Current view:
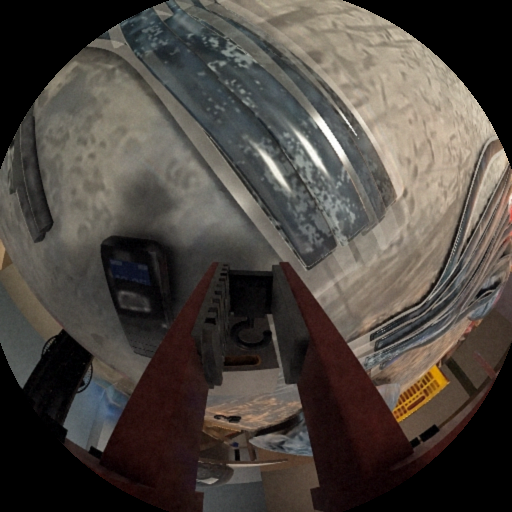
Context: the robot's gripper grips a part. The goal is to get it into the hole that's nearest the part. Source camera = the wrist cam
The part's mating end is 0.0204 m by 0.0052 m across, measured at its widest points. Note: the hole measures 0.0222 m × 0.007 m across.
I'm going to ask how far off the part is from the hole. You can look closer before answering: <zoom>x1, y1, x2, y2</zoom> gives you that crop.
<zoom>200, 250, 350, 400</zoom>
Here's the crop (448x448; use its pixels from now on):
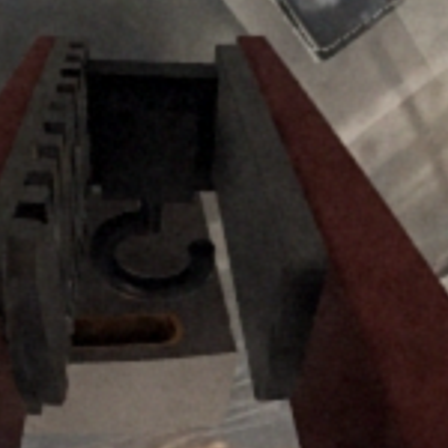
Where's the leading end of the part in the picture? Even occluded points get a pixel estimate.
(152, 298)
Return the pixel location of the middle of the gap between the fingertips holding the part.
(151, 104)
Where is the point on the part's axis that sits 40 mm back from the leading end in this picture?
(150, 94)
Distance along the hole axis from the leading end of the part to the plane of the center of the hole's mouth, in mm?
16.5 mm
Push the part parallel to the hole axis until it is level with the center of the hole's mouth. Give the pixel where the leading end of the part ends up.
(152, 348)
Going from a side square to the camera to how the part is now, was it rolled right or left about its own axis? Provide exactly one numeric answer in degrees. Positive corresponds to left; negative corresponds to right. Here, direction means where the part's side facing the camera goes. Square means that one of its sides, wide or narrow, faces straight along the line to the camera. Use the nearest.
5
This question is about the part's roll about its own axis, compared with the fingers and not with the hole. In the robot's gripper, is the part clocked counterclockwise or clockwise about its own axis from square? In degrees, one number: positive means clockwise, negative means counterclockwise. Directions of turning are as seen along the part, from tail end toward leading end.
6
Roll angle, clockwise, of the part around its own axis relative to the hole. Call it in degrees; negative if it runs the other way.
9
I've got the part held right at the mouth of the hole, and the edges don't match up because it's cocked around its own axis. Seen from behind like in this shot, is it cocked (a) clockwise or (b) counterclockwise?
a
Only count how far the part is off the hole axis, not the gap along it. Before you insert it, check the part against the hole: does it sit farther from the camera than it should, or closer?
Closer
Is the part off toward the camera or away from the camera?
toward the camera
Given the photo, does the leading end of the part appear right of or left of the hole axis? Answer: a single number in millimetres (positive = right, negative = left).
6.2
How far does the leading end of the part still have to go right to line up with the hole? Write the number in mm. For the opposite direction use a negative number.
-6.2
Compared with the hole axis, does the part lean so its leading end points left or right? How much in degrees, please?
0°
